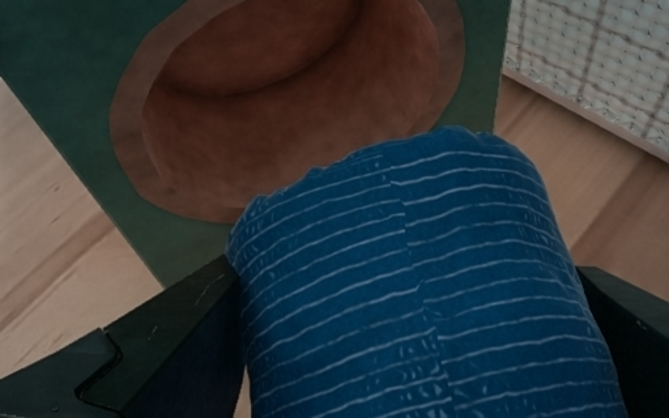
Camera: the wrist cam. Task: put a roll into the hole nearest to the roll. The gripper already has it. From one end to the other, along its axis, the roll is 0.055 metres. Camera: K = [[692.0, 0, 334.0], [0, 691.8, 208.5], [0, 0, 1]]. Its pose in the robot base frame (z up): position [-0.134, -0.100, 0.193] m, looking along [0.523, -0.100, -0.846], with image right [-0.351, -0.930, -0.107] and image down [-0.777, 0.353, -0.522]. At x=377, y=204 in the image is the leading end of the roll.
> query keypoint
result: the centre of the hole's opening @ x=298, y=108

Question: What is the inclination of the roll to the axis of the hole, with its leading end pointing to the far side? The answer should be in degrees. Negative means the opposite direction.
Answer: -6
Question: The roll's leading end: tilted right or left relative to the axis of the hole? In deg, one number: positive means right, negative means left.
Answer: 11
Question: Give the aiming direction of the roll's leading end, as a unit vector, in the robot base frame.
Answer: [0.98, -0.17, 0.14]
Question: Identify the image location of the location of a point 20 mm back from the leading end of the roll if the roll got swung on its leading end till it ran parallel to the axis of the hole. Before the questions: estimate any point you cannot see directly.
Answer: x=430, y=311
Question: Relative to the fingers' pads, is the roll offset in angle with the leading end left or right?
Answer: left
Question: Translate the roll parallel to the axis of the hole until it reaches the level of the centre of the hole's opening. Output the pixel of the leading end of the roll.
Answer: x=325, y=99
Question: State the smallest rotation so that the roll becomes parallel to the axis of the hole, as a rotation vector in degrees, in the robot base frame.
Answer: [0, 8, 10]
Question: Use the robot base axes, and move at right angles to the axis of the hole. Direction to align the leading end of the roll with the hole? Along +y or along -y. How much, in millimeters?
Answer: 5 mm +y
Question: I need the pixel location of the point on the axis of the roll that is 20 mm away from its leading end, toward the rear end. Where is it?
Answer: x=407, y=324
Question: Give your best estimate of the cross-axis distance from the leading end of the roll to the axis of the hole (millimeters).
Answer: 5
